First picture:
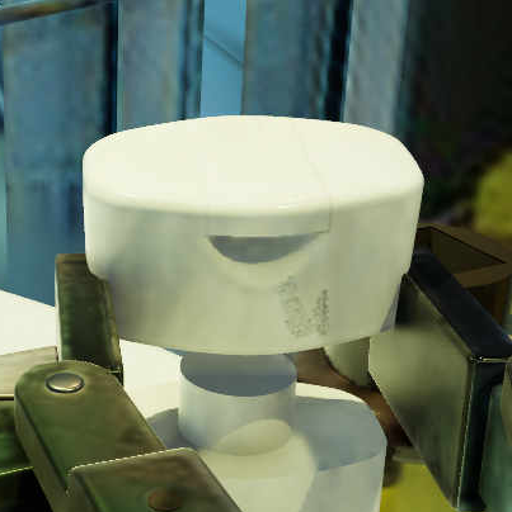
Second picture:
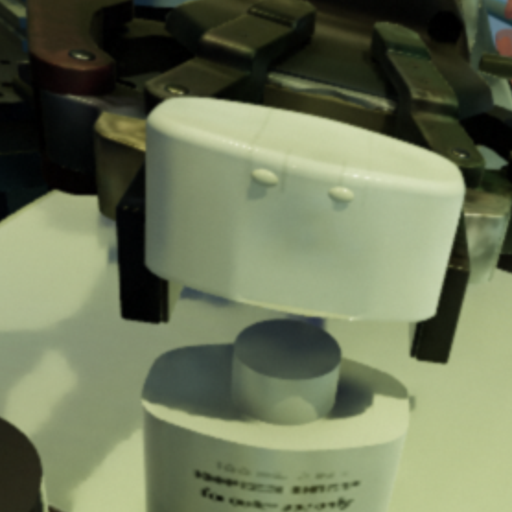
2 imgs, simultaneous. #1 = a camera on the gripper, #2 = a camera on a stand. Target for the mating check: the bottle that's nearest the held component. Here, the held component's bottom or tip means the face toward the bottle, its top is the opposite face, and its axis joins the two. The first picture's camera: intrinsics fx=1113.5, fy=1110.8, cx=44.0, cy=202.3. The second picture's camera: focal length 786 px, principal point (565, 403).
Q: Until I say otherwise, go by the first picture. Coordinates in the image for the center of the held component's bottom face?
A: (240, 296)

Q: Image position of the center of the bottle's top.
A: (237, 366)

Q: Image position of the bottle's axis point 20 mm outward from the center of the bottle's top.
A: (242, 248)

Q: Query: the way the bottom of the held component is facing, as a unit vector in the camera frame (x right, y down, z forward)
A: [0.03, 0.88, 0.48]

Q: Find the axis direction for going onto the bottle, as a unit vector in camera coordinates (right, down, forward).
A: [0.02, 0.94, 0.34]

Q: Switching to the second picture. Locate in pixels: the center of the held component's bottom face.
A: (300, 276)

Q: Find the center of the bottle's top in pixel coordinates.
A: (289, 348)

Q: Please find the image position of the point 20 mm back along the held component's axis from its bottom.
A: (315, 159)

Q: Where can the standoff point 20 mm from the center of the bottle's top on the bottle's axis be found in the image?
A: (299, 249)

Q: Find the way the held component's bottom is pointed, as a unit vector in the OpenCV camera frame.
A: [-0.27, 0.84, 0.47]

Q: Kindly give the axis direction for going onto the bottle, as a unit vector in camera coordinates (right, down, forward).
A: [-0.29, 0.76, 0.59]

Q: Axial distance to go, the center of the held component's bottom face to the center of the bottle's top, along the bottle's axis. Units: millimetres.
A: 13.3 mm

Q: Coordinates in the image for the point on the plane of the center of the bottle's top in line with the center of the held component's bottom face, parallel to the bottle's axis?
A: (293, 339)

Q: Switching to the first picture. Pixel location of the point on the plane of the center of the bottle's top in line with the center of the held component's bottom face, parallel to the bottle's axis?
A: (237, 374)

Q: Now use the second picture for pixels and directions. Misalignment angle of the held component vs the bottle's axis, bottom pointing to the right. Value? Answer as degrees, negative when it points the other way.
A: -0.9

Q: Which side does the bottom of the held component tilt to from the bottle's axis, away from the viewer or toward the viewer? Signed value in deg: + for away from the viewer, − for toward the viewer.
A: -8.5

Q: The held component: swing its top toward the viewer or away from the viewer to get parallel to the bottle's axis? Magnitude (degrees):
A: toward, 8.5°

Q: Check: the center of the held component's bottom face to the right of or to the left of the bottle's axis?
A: right

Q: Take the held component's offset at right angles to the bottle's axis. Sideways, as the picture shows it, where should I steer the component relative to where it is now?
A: Further left

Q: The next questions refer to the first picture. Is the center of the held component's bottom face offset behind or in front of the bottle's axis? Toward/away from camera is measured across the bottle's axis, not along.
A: in front

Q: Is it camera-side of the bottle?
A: Yes.
